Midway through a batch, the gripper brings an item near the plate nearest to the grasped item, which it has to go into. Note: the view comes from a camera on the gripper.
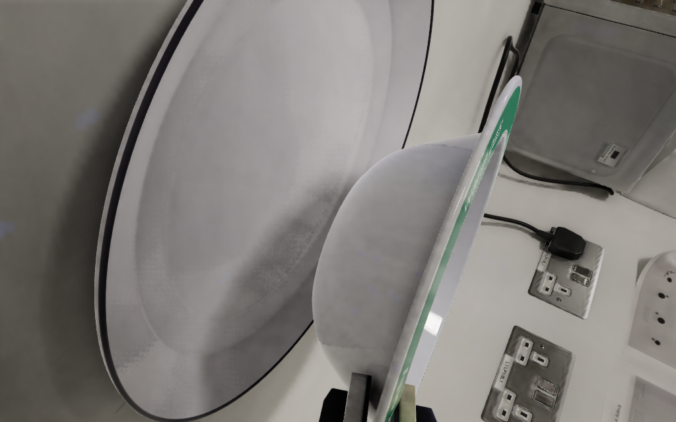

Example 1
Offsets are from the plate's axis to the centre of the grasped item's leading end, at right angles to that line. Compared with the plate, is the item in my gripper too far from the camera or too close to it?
It's too far from the camera.

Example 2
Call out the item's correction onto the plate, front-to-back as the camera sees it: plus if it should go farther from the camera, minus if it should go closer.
-31 mm

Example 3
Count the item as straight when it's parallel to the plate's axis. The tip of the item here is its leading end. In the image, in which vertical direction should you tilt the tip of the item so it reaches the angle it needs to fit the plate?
Up

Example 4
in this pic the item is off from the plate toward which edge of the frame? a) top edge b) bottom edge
b

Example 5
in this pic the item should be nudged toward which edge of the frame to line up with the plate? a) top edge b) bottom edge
a
